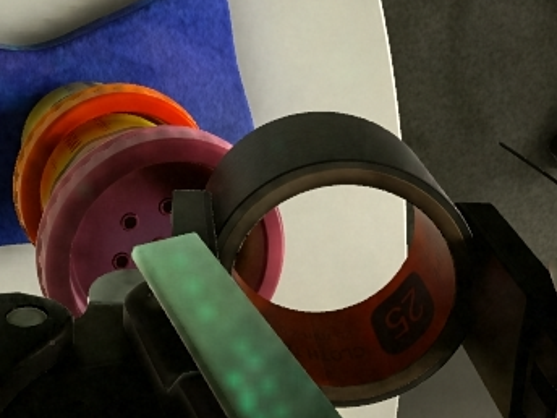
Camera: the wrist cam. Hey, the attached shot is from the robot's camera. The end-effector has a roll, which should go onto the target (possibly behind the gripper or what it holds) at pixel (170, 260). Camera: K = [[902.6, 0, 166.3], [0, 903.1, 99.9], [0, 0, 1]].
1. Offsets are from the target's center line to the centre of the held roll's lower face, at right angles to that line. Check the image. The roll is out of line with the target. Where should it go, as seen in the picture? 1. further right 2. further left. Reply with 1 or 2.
2
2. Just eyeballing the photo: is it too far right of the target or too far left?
It's too far right.
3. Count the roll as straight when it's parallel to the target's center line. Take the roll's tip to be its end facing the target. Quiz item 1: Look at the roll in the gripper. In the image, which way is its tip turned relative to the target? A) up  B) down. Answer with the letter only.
A
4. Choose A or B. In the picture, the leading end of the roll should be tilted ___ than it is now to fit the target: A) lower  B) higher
A
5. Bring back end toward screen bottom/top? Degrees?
Toward screen top, 6°
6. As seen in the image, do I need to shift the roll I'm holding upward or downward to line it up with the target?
downward
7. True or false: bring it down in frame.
True
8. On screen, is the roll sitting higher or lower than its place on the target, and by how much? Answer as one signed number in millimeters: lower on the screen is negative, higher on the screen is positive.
+9 mm
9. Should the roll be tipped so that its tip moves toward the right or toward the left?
Its tip should move toward the left.
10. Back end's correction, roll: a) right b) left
a
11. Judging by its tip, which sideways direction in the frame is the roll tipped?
Right
